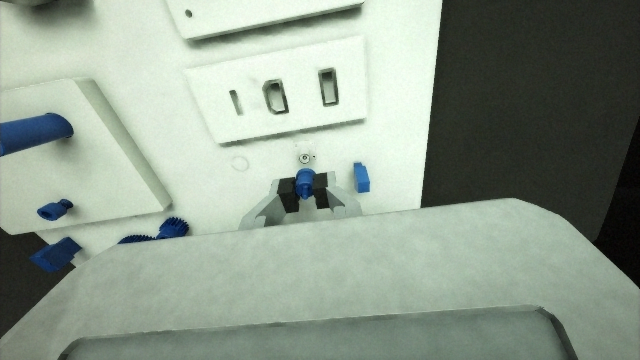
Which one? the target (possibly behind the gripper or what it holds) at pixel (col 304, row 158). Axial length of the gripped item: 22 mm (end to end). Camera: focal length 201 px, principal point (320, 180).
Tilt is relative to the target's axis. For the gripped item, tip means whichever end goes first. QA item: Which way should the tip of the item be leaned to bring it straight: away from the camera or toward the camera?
The tip should be leaned 8° away from the camera.

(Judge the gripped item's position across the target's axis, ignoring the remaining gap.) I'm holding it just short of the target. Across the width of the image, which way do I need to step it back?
To the left.

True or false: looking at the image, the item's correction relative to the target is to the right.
False

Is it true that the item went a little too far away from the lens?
Yes

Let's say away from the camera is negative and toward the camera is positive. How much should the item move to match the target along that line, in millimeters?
+6.2 mm
